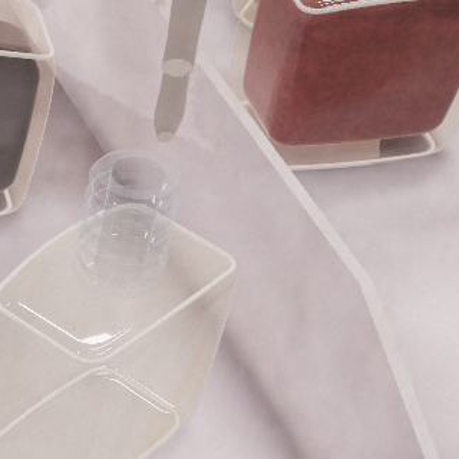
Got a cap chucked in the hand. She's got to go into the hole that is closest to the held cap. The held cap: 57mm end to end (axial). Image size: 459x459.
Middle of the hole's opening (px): [137, 173]
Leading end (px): [165, 136]
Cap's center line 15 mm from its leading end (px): [183, 31]
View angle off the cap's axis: 54 deg
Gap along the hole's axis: 2.8 mm
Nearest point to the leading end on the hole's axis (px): [141, 155]
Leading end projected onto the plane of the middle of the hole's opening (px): [161, 155]
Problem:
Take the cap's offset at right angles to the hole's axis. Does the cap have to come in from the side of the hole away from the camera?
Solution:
Yes
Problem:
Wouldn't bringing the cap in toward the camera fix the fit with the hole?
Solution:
Yes
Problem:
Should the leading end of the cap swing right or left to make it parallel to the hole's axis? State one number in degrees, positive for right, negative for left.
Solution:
-2
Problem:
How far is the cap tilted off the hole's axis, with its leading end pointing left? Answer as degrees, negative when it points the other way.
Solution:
-2
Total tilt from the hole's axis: 2 deg
